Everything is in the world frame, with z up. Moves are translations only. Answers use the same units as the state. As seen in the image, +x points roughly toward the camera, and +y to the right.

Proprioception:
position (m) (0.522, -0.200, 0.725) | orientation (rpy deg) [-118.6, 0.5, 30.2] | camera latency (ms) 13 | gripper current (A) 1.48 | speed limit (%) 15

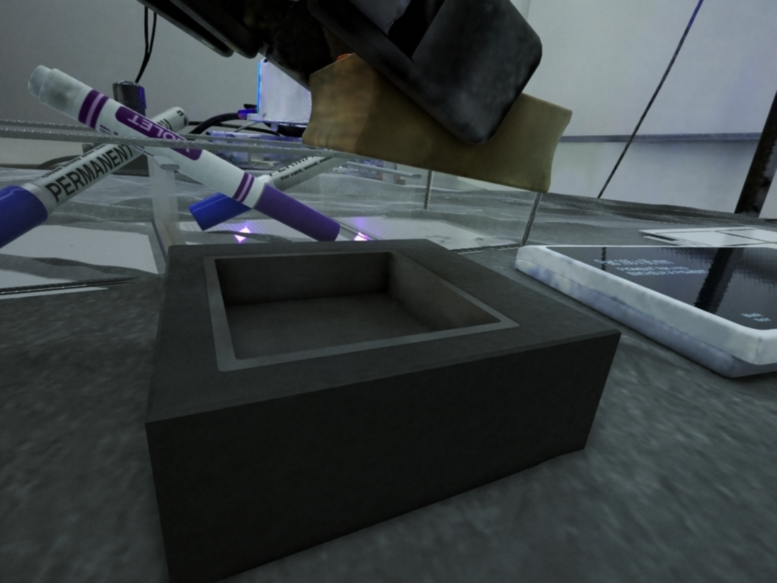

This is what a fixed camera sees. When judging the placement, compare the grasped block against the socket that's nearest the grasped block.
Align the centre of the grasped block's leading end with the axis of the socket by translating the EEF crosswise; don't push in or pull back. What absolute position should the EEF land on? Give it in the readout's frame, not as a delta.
(0.547, -0.212, 0.725)

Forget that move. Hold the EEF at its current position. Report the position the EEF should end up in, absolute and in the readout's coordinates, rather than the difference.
(0.522, -0.200, 0.725)
